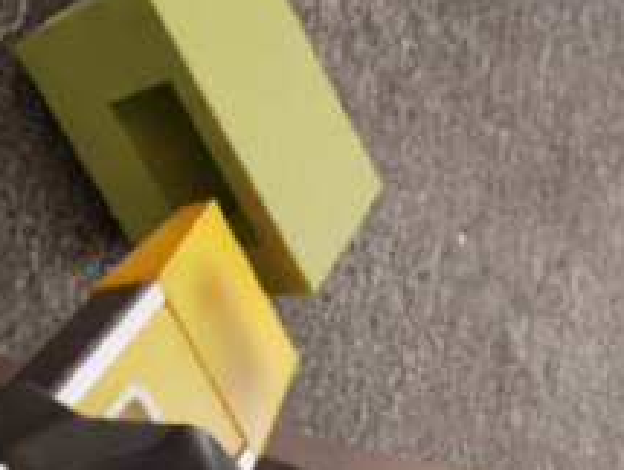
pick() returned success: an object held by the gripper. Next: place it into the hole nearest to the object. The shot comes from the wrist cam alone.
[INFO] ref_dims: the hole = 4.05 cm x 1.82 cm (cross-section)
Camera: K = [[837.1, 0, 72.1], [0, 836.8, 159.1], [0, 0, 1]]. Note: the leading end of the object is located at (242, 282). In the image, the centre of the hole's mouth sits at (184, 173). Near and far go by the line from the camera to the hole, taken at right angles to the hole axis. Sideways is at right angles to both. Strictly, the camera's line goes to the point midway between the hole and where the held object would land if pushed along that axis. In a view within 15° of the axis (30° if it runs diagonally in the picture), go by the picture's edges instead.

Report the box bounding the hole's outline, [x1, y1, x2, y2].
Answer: [108, 80, 262, 255]
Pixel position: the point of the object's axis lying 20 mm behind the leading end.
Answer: (197, 340)
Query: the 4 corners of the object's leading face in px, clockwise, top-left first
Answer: (183, 205), (215, 197), (300, 358), (267, 360)
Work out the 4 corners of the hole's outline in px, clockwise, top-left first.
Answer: (108, 103), (169, 80), (262, 244), (197, 255)
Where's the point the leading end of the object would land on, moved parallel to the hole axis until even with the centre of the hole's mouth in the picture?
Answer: (261, 256)
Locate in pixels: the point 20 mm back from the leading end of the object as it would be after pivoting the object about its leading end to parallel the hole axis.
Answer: (195, 345)
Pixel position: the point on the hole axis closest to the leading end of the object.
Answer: (162, 196)
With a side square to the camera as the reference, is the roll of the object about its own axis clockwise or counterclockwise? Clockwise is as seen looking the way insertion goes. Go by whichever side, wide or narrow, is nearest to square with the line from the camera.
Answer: Clockwise
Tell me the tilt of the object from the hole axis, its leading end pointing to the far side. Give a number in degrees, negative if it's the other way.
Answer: 4
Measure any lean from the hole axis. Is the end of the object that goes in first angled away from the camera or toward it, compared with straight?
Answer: away
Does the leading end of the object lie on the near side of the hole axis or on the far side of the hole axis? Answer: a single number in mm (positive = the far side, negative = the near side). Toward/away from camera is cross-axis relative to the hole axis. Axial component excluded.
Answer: 5.0
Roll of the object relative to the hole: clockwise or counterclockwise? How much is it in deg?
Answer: 0 degrees
